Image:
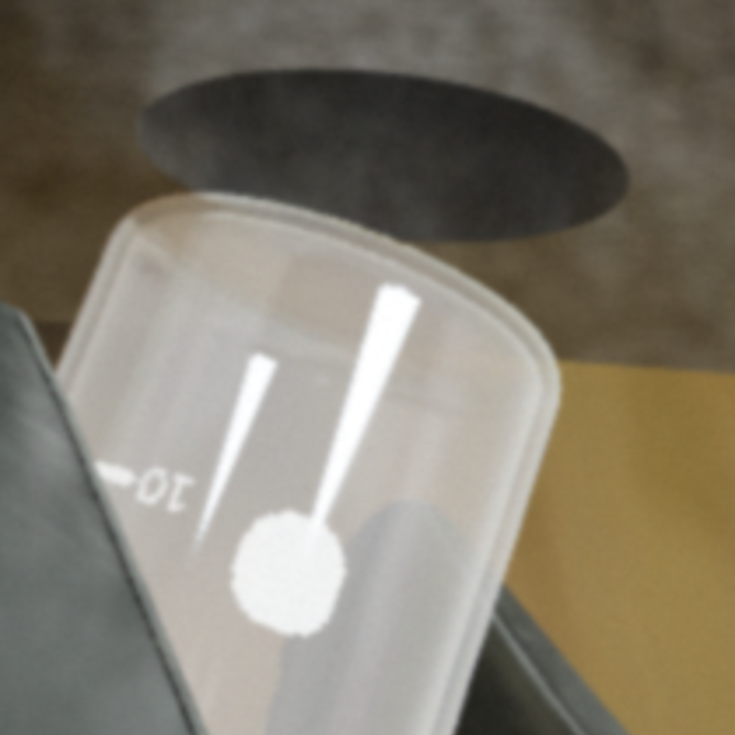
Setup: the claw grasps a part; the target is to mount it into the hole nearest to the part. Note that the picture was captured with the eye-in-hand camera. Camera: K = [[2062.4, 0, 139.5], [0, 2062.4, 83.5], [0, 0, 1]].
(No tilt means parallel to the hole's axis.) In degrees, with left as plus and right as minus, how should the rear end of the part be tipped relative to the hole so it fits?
-12.9°
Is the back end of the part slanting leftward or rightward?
It slants leftward.
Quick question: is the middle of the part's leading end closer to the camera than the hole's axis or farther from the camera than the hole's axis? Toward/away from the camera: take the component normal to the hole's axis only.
Farther
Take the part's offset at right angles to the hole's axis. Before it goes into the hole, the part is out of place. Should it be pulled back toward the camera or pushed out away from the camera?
Pulled back
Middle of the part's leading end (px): (345, 280)
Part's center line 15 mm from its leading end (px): (270, 485)
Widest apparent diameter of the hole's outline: 495 px
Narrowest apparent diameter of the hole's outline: 166 px
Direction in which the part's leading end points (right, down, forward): [0.36, -0.88, 0.32]
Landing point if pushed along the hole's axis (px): (357, 174)
